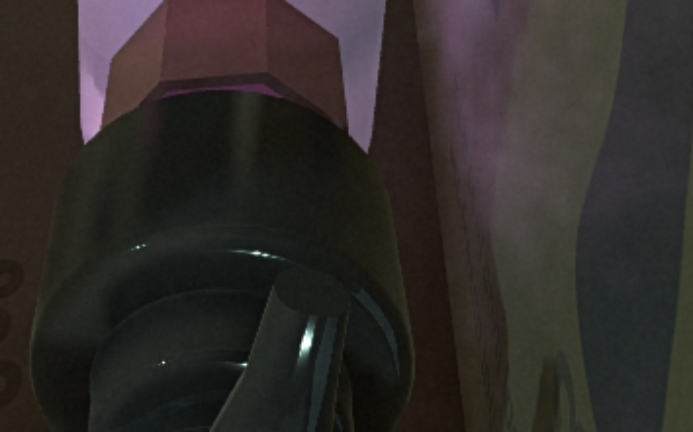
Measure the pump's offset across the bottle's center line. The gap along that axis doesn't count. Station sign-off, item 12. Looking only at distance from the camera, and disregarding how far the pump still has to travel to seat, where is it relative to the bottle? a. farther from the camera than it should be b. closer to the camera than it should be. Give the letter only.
b
